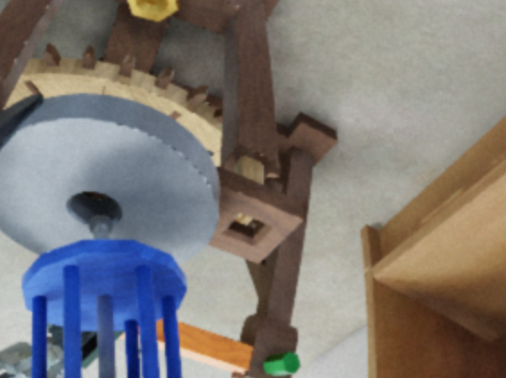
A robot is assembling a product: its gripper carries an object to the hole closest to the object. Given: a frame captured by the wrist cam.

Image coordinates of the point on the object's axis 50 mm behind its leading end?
(106,351)
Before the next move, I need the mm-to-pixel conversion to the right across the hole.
3.1
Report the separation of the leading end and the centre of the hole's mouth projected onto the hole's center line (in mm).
1.0 mm
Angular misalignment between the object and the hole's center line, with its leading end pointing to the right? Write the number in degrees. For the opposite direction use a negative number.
-12
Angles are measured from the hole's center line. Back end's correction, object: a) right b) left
b
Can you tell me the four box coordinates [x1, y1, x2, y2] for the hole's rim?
[68, 192, 120, 225]
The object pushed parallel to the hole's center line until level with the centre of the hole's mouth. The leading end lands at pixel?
(101,215)
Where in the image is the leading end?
(100,217)
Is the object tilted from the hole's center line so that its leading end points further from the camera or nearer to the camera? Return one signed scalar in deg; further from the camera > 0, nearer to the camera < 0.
1
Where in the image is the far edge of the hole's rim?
(90,224)
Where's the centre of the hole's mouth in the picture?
(94,209)
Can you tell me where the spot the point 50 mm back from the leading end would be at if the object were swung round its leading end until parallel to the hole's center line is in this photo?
(69,348)
